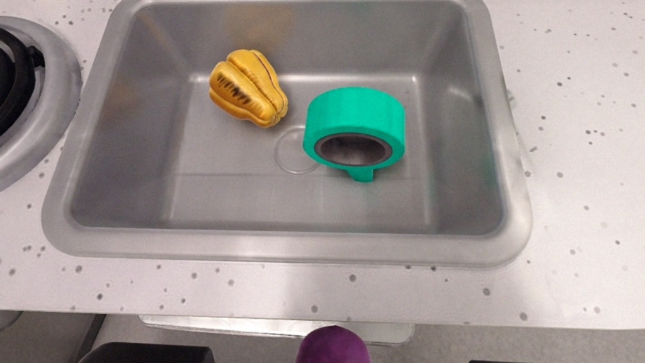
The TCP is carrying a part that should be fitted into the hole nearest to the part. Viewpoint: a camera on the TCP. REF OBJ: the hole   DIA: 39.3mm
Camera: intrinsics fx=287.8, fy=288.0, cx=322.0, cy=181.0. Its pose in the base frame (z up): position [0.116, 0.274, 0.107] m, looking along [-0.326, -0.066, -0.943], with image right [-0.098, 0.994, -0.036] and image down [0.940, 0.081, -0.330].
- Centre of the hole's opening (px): (352, 151)
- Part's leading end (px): (335, 325)
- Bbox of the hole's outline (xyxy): [320, 135, 385, 164]
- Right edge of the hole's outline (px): (385, 153)
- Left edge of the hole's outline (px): (320, 149)
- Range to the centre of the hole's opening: 17.6 cm
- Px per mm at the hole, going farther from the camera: 0.7
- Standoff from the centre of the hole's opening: 95 mm
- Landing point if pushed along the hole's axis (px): (349, 150)
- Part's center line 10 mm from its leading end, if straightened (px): (334, 347)
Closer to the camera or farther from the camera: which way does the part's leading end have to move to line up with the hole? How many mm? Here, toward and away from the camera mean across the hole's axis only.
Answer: 1 mm farther
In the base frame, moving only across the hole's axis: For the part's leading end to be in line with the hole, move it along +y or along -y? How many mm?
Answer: 2 mm +y
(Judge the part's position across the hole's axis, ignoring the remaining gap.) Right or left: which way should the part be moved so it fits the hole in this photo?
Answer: right
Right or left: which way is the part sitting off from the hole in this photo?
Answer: left
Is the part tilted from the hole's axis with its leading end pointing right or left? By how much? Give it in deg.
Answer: 1 degree left
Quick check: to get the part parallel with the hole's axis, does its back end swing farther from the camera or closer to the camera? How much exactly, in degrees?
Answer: 0 degrees
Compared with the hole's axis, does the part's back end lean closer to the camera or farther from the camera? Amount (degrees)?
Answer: 0 degrees
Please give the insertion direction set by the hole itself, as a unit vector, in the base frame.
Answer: [-1.00, 0.00, 0.00]
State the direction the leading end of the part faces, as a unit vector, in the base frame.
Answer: [-1.00, -0.01, 0.01]
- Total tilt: 1 degree
